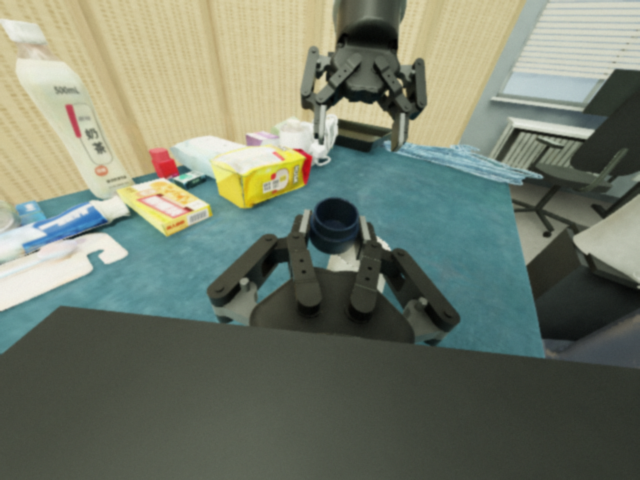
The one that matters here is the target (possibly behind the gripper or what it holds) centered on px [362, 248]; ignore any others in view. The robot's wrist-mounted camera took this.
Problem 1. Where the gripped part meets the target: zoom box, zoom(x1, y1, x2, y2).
zoom(220, 130, 420, 330)
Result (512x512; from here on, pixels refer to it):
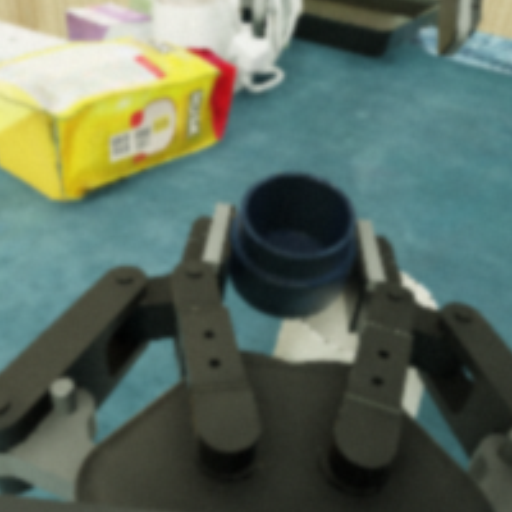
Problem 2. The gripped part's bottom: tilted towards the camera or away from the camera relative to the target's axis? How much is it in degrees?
Away, 14.5°
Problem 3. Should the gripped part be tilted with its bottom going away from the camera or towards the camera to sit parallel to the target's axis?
Towards
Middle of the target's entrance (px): [366, 304]
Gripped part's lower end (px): [286, 272]
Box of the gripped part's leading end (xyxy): [228, 228, 344, 322]
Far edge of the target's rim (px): [371, 262]
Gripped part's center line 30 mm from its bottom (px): [298, 214]
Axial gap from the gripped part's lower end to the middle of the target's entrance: 9 mm
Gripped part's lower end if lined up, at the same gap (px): [371, 285]
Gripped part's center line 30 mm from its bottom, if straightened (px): [298, 198]
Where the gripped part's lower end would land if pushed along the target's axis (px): [283, 290]
